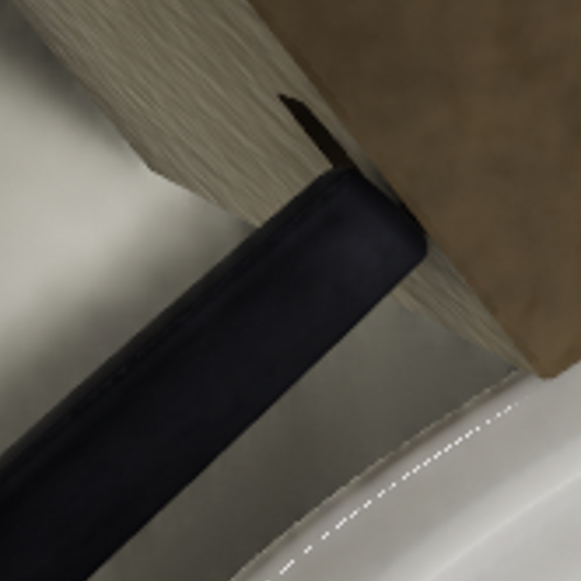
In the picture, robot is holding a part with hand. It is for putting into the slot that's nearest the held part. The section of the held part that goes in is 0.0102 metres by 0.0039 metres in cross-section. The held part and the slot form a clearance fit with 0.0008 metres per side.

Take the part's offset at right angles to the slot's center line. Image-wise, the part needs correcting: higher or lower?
Higher
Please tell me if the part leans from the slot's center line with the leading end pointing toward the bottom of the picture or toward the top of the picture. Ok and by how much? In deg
5.9° up
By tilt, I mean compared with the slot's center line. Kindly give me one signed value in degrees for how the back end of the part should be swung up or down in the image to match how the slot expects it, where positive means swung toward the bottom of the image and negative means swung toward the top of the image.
-5.9°
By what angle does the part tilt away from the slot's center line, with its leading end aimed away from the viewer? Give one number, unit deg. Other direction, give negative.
-1.2
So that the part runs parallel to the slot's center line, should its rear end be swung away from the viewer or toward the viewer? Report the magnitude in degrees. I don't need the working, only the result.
1.2° toward
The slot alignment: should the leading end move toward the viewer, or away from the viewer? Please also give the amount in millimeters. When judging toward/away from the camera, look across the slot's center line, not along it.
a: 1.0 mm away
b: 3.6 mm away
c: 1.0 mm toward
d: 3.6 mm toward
b
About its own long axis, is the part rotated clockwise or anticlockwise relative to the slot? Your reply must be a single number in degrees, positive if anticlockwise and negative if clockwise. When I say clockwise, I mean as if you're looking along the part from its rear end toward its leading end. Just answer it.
4.5
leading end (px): (390, 201)
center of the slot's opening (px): (335, 155)
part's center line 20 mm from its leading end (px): (171, 402)
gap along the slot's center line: 0.4 mm
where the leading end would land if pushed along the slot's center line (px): (395, 197)
